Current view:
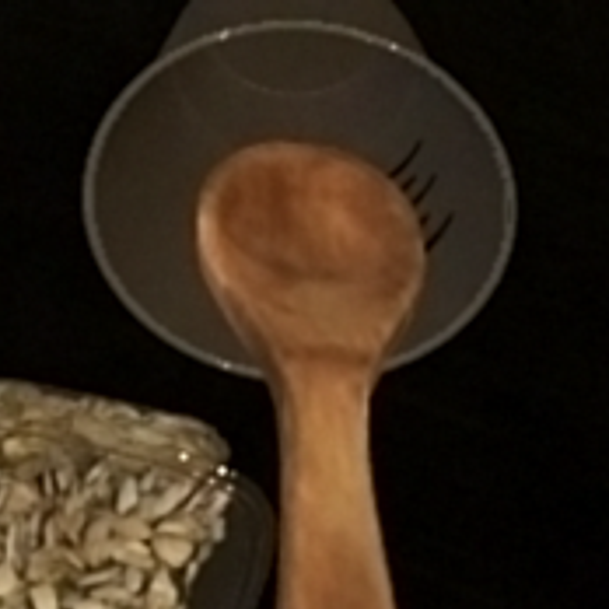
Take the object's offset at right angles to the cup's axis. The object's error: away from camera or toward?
Toward the camera.
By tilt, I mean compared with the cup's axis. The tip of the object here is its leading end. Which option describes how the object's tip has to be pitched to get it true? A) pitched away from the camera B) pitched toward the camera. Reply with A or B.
A
